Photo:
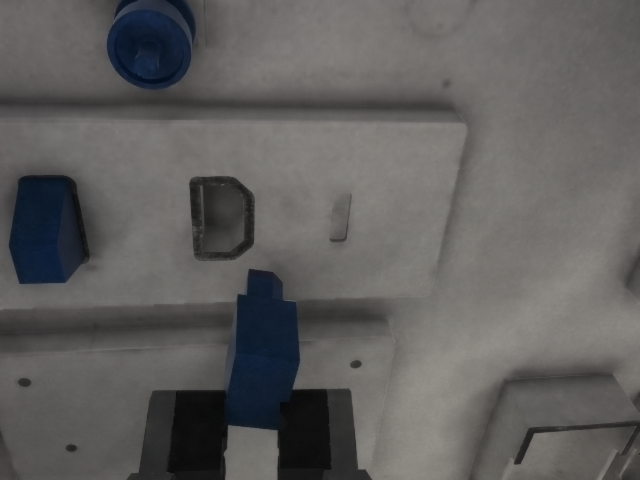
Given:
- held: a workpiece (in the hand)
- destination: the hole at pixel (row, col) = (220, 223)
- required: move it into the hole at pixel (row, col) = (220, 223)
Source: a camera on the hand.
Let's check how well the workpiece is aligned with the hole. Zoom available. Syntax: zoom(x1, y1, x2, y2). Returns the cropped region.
zoom(90, 150, 380, 440)
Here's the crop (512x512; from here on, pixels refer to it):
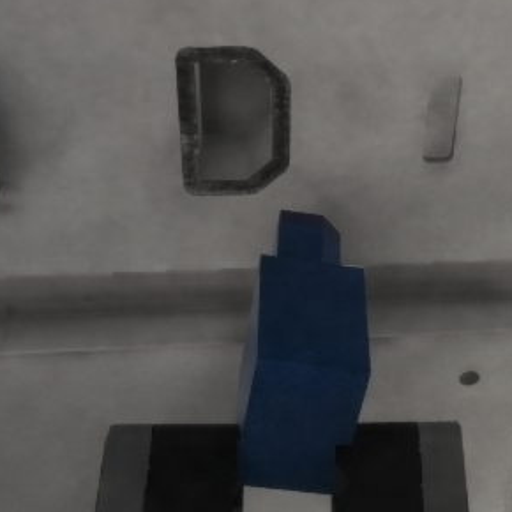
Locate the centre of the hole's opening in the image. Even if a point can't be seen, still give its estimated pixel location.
[235, 124]
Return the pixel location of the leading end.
[301, 265]
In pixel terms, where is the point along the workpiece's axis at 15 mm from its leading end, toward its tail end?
[296, 350]
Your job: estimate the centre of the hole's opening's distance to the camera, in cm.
14.6 cm
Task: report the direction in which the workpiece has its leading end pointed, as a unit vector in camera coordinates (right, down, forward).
[-0.04, -0.59, 0.81]
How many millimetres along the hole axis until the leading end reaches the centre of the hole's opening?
13 mm
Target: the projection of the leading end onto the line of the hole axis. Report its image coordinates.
[235, 185]
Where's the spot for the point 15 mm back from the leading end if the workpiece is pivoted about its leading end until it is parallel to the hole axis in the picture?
[307, 349]
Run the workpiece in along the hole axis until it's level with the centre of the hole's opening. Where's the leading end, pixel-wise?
[296, 203]
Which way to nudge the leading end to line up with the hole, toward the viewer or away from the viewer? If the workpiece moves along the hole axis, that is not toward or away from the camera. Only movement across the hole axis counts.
Toward
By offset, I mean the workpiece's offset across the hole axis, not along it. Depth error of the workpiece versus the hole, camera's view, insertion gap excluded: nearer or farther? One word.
farther
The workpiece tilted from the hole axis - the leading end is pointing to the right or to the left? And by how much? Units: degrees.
4.9° right
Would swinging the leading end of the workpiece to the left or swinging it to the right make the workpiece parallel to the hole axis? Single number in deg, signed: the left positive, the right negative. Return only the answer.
4.9
